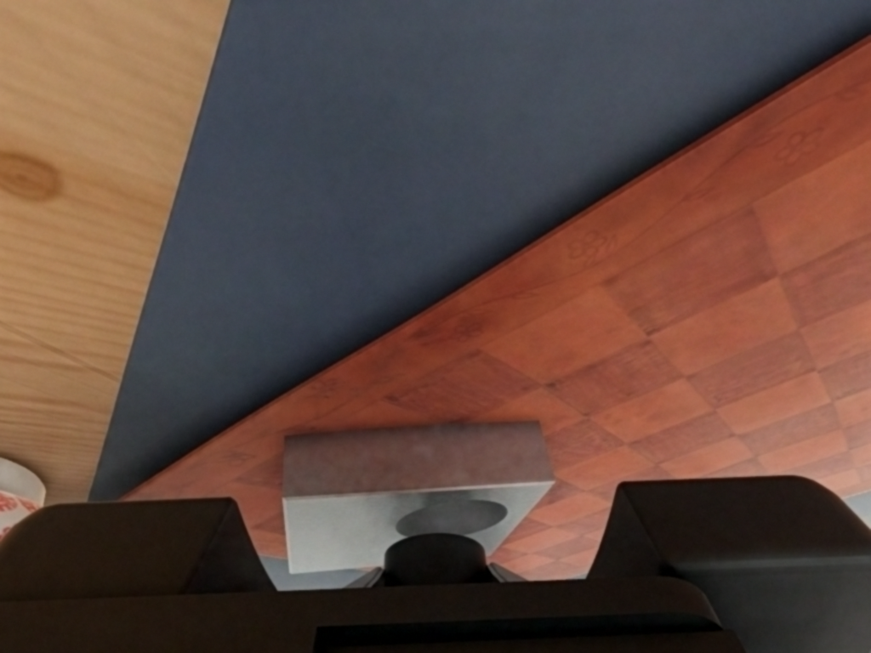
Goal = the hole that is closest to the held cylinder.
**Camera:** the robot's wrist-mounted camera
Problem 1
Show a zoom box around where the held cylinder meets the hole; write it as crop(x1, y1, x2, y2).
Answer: crop(300, 390, 560, 650)
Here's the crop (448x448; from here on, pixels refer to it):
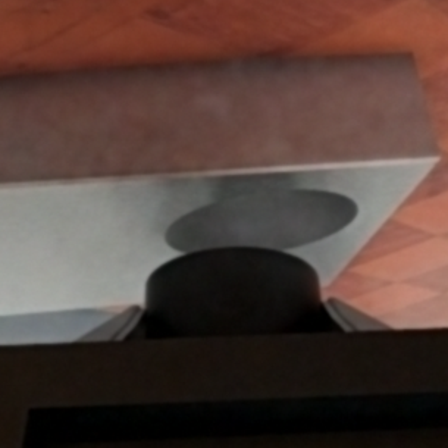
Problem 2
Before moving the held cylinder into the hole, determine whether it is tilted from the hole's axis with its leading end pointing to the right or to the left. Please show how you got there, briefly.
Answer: Leading end at (232, 284)
10 mm back along its center line: (234, 347)
If it were straight, that would be at (240, 349)
The difference has a component of 5.1 px to the left
At about 6.32 px/mm, that's 5.1 / 6.32 = 0.8 mm
Its back end leans asin(0.8 / 10) = 5° that way, so its leading end points to the right
Answer: Right
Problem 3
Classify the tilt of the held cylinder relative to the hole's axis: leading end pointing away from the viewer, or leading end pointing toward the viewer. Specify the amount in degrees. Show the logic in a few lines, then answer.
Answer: If it were straight, the held cylinder would be seen about 76° from end-on
It's seen about 67° from end-on
Its back end leans 76 - 67 = 9° toward the viewer, so its leading end points away from the viewer
Answer: 9 deg away
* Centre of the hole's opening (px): (261, 225)
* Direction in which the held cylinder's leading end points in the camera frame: [-0.04, -0.70, 0.71]
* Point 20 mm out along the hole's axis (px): (280, 352)
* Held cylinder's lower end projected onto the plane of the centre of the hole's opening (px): (225, 231)
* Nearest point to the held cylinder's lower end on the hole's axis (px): (269, 278)
